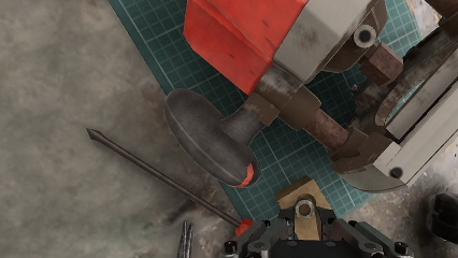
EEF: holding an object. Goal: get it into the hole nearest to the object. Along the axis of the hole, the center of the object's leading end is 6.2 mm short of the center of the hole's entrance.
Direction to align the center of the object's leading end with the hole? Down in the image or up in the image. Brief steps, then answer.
Leading end at (304, 207), hole at (305, 204)
Gap along the axis ≈ 6.2 mm
Pushed straight in, it lands at (303, 206)
Its miss has a component of 2.6 px down in the image
Scale that way ≈ 1.09 px/mm
Offset = 2.6 / 1.09 = 2.4 mm
So: Up

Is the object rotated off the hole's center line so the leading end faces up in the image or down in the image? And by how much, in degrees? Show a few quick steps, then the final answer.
Leading end at (304, 207)
10 mm back along its center line: (304, 209)
If it were straight, that would be at (305, 208)
The difference has a component of 1.2 px down in the image
At about 1.18 px/mm, that's 1.2 / 1.18 = 1.0 mm
Its rear end leans asin(1.0 / 10) = 6° that way, so its leading end points up in the image
So: 6 degrees up
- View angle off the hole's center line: 7 degrees
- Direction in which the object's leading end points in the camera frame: [0.02, 0.12, 0.99]
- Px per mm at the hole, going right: 1.0
